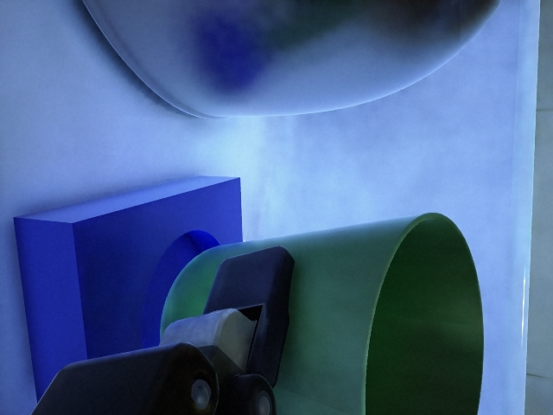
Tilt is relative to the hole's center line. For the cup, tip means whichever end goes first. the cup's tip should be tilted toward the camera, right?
yes
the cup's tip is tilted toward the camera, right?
no
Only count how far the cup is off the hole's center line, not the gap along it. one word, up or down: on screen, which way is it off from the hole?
down
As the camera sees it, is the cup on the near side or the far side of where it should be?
the near side
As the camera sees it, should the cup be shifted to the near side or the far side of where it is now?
the far side
